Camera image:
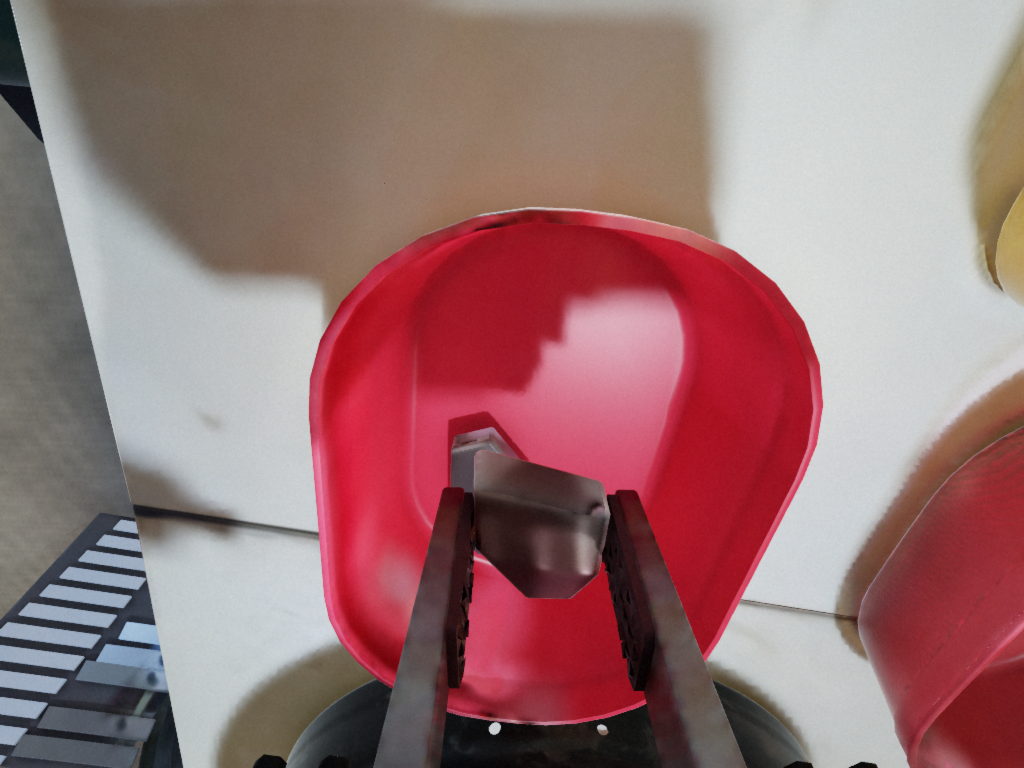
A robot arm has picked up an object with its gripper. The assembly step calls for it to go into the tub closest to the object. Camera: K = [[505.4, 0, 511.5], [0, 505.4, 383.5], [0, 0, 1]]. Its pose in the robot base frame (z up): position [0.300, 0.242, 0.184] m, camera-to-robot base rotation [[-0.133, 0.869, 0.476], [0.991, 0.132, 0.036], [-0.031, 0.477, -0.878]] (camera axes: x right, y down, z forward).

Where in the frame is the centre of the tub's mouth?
(539, 545)

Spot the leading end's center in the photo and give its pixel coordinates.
(538, 512)

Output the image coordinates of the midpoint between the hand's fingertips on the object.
(538, 518)

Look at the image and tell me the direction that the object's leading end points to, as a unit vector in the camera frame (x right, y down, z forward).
[0.02, -0.62, 0.78]

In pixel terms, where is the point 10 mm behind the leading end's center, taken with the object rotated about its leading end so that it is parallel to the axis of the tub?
(538, 541)

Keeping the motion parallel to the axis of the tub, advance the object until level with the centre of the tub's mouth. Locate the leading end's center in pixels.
(537, 486)

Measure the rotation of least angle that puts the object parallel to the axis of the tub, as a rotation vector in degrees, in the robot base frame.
[2, -10, 0]

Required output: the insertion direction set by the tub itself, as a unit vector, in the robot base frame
[0.00, 0.00, -1.00]

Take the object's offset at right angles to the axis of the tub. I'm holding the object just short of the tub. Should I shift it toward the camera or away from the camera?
I should shift it away from the camera.

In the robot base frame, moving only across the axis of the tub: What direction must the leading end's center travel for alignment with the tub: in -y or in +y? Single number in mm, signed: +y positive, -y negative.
4.1

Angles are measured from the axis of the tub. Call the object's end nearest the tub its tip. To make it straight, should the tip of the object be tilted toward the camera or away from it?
The tip should be tilted 10° away from the camera.

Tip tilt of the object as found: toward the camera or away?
As found, the tip is tilted 10° toward the camera.

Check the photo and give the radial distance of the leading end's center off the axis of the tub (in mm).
22.9
